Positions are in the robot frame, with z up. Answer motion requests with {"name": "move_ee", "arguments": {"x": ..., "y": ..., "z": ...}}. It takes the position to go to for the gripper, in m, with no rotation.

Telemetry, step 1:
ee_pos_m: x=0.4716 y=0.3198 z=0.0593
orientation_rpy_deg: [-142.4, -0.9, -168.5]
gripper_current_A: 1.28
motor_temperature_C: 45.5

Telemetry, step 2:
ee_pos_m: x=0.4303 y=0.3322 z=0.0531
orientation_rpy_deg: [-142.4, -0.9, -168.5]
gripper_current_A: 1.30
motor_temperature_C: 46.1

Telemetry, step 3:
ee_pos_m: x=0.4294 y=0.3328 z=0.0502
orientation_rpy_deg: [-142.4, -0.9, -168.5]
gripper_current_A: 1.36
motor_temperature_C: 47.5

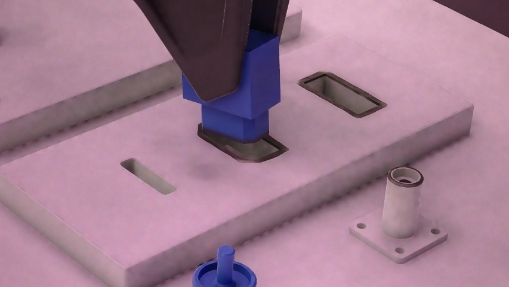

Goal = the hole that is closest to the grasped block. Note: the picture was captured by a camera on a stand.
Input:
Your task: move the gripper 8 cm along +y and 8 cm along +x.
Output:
{"name": "move_ee", "arguments": {"x": 0.5094, "y": 0.4128, "z": 0.0502}}
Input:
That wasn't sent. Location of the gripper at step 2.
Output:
x=0.4303 y=0.3322 z=0.0531
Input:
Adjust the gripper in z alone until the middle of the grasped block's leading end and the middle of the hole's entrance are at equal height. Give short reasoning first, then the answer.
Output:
Now at x=0.4294 y=0.3328 z=0.0502
Move by x=0.0000 y=0.0000 z=-0.0016
x: 0.4294 + 0.0000 = 0.4294
y: 0.3328 + 0.0000 = 0.3328
z: 0.0502 - 0.0016 = 0.0486
=> {"name": "move_ee", "arguments": {"x": 0.4294, "y": 0.3328, "z": 0.0486}}
